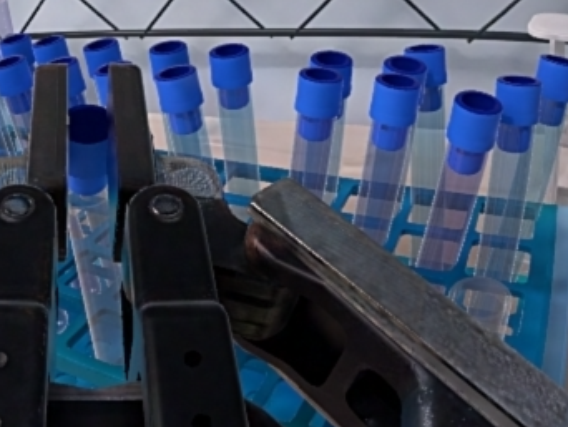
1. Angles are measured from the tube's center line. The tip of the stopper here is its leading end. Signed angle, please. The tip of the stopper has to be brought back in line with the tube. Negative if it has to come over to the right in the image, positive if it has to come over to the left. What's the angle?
-7°

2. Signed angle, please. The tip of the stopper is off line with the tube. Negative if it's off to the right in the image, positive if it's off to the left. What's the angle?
7°

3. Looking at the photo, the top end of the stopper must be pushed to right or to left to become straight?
left

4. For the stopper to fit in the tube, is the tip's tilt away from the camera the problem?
Yes
